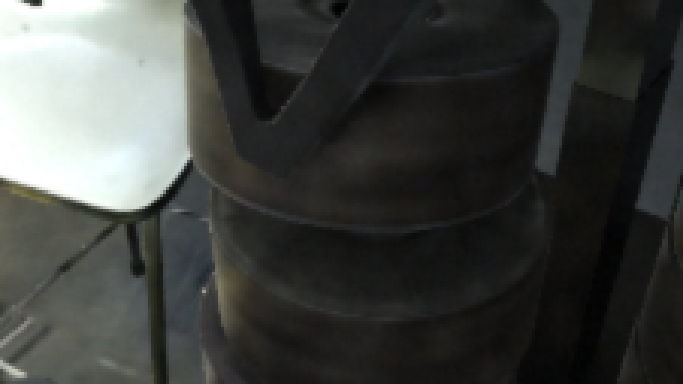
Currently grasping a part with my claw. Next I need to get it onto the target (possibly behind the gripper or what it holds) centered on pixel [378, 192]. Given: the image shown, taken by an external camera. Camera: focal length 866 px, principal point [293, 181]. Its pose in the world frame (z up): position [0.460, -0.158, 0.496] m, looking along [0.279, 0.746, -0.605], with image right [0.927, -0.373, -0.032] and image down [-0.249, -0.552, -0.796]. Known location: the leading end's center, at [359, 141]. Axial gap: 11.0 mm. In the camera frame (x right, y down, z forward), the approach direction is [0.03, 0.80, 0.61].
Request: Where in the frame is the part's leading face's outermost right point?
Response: [532, 152]

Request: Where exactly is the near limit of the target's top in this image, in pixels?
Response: [377, 318]

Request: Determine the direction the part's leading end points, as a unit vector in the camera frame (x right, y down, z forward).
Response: [-0.03, 0.87, 0.49]

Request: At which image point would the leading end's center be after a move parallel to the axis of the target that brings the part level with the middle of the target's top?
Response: [359, 172]

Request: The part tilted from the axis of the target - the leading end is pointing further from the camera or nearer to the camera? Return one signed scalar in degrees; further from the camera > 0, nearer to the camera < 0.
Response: -8

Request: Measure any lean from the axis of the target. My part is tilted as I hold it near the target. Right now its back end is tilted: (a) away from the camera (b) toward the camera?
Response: a

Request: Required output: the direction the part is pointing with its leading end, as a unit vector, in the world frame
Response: [-0.11, -0.10, -0.99]

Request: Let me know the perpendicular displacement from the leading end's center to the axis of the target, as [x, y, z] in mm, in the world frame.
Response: [0.8, -11.2, 0.0]

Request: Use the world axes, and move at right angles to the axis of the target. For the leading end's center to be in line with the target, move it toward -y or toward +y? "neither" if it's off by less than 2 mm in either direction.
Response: -y

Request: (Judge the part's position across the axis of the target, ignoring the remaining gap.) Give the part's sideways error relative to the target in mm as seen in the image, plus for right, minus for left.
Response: -6 mm

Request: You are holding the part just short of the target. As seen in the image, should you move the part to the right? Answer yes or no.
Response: Yes

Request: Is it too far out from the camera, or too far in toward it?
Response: Too far out from the camera, 10 mm.

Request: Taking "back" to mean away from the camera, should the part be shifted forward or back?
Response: forward

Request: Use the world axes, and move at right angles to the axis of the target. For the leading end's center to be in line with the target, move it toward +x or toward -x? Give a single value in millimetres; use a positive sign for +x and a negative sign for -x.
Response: +1

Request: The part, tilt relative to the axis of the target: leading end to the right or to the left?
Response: left

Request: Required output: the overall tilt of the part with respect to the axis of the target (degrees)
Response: 9°
